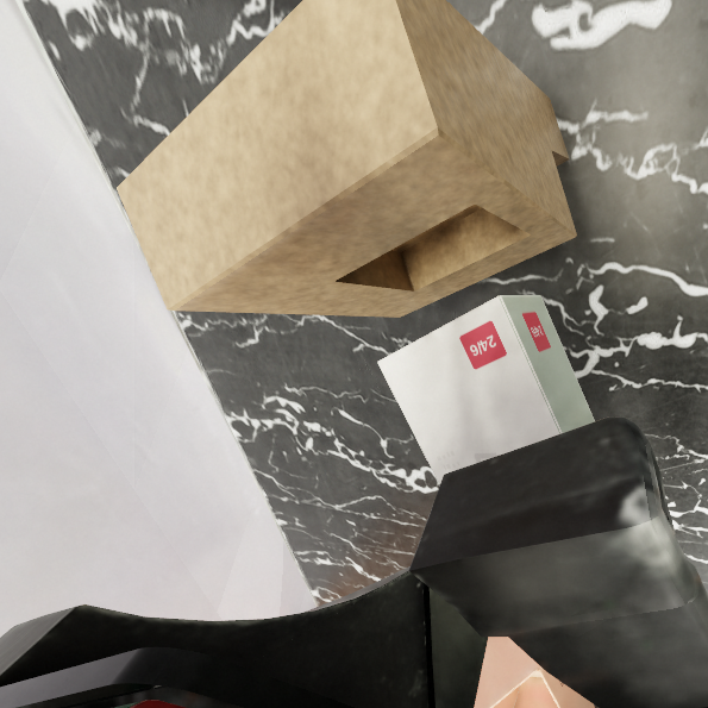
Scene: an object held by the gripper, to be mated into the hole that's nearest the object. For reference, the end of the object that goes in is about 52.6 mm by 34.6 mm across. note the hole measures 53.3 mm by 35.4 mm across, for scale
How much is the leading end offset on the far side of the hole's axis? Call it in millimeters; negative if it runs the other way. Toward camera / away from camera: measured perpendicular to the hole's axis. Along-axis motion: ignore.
10.8
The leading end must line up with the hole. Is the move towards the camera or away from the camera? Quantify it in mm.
Towards, 10.8 mm
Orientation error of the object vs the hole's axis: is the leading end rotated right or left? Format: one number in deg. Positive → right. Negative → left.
-7
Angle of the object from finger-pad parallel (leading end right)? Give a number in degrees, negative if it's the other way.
-1
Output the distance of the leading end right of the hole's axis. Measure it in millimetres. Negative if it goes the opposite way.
0.2
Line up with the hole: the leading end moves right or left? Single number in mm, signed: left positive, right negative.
0.2
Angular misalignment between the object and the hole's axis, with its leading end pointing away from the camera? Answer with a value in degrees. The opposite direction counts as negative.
-1
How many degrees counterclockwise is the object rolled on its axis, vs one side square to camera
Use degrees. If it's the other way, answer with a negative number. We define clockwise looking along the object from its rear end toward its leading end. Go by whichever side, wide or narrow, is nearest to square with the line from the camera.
31
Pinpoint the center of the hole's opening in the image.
[438, 256]
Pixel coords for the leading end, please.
[462, 326]
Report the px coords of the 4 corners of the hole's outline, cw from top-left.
[334, 281], [475, 203], [531, 234], [414, 291]
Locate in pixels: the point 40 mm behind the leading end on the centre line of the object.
[509, 426]
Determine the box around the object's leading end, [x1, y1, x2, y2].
[375, 294, 541, 361]
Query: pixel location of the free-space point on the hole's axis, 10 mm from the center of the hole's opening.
[448, 287]
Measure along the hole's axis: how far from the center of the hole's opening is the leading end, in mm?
21.4 mm
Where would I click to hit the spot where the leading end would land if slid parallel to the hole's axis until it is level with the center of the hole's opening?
[442, 267]
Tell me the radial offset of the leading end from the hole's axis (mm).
10.8 mm
